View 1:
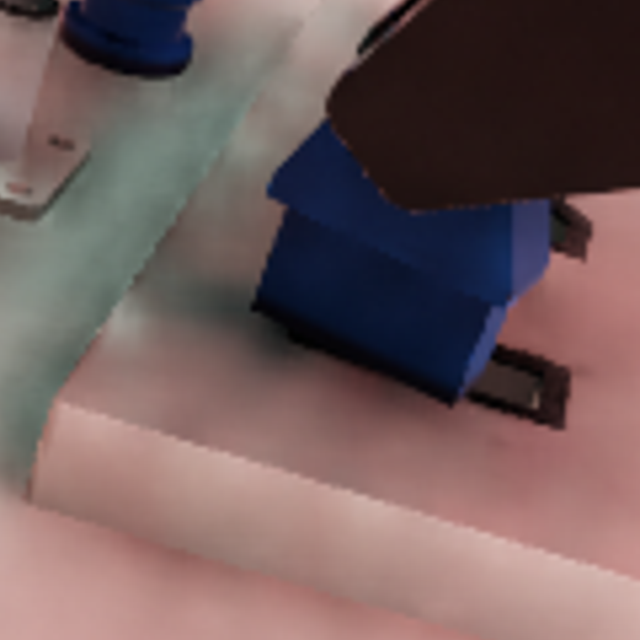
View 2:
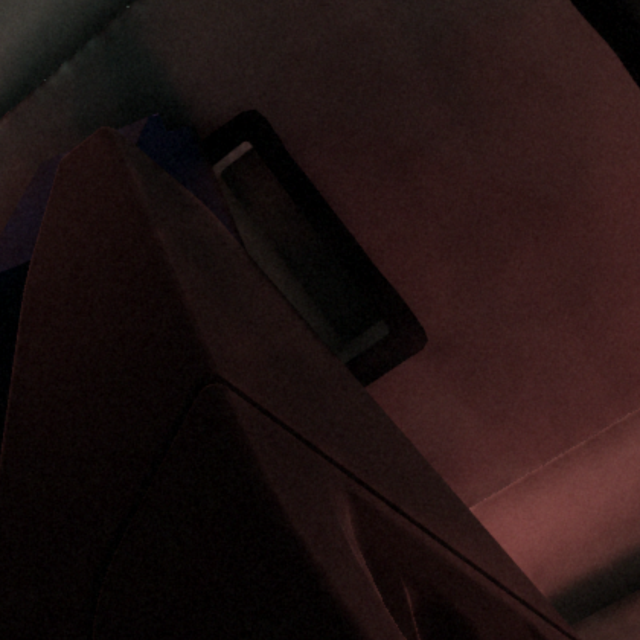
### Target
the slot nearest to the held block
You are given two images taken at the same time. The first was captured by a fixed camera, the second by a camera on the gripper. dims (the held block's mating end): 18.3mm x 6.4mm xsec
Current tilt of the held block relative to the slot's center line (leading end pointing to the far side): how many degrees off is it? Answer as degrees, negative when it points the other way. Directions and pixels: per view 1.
0
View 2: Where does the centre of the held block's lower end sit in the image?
[202, 241]
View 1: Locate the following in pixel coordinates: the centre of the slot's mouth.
[431, 354]
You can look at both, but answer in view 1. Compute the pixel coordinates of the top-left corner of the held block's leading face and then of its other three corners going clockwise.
[249, 309], [285, 286], [480, 380], [452, 407]
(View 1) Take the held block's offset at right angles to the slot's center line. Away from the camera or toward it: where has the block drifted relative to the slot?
Toward it
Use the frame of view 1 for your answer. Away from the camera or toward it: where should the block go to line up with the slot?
Away from it
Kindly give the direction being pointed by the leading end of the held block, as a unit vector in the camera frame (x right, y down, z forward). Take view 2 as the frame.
[0.27, -0.18, 0.94]
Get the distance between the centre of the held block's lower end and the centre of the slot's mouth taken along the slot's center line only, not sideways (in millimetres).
1.0 mm
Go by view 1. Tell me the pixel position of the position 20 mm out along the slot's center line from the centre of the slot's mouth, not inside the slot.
[508, 148]
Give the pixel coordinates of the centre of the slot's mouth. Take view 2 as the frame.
[283, 261]
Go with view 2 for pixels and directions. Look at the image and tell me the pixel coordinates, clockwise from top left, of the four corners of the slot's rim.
[177, 191], [247, 137], [393, 333], [319, 383]
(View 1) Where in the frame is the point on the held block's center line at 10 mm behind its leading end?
[406, 241]
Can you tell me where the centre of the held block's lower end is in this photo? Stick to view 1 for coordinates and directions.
[367, 345]
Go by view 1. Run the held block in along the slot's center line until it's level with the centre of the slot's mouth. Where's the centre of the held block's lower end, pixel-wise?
[363, 356]
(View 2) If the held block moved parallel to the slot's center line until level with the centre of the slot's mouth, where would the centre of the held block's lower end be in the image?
[206, 238]
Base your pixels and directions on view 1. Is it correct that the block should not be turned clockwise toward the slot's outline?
Yes
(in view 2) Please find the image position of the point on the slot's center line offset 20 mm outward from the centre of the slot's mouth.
[207, 327]
